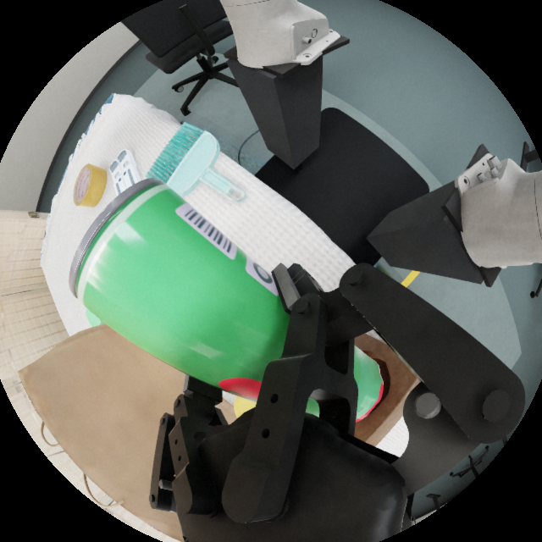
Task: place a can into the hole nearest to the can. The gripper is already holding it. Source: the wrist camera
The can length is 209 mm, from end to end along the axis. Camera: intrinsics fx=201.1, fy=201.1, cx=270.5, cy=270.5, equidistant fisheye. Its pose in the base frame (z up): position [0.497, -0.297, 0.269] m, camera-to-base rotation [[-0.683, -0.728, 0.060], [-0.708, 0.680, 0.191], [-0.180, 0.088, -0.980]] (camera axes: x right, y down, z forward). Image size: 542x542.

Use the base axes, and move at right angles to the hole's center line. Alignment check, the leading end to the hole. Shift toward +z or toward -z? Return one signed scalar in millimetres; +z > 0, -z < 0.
-6.0
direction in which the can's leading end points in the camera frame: [0.69, 0.60, 0.41]
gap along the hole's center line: 16.2 mm
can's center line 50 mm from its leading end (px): (320, 375)
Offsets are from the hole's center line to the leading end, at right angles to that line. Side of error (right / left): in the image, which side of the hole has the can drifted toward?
Left
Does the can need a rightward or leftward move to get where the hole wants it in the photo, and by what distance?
Rightward, 3.3 mm
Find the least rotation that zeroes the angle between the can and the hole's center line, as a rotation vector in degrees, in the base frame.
[0, 2, 0]
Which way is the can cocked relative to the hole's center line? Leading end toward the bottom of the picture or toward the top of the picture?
up
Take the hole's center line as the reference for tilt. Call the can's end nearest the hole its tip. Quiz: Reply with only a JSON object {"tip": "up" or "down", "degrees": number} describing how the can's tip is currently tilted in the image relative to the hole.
{"tip": "up", "degrees": 2}
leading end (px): (347, 387)
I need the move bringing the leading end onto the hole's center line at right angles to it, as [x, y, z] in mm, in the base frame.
[3.0, -4.7, -6.0]
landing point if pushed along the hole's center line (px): (354, 391)
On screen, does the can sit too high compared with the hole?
No
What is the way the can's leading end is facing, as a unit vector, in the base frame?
[-0.88, 0.00, -0.47]
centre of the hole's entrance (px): (356, 383)
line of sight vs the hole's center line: 29 degrees
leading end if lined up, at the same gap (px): (349, 379)
